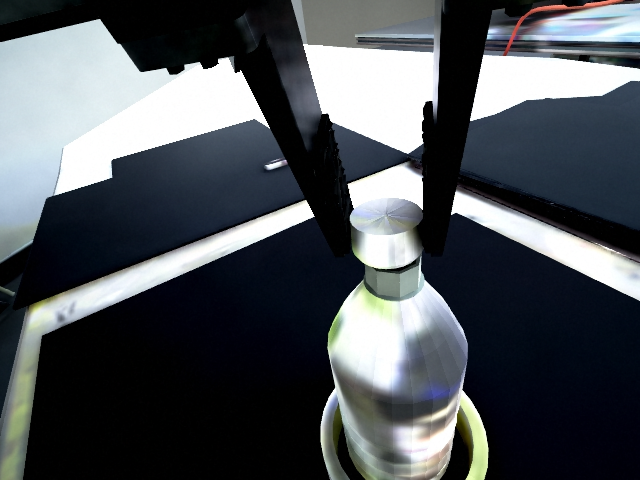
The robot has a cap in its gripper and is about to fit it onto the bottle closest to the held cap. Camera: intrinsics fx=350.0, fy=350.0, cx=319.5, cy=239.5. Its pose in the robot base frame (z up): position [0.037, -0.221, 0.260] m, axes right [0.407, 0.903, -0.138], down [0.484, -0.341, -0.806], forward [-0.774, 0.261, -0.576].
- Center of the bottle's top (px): (392, 255)
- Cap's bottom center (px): (387, 248)
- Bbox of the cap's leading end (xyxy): [354, 230, 422, 270]
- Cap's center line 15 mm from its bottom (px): (385, 217)
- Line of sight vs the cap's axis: 53°
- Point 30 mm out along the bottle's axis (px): (391, 190)
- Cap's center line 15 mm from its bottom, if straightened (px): (386, 218)
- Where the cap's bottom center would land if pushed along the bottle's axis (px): (387, 252)
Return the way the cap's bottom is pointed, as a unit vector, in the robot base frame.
[0.03, 0.00, -1.00]
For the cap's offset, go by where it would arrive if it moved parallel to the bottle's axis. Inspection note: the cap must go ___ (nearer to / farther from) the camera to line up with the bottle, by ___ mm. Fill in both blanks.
Nearer to, 2 mm
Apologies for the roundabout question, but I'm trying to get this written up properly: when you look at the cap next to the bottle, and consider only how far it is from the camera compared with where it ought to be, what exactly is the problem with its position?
It's too far from the camera
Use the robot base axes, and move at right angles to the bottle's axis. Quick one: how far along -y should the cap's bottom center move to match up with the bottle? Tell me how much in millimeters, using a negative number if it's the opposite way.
-1
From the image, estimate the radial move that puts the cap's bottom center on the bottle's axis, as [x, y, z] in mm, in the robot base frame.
[2.4, 0.8, 0.0]
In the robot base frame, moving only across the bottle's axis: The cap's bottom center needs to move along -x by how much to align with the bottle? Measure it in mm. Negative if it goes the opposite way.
-2
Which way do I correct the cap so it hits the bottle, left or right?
right
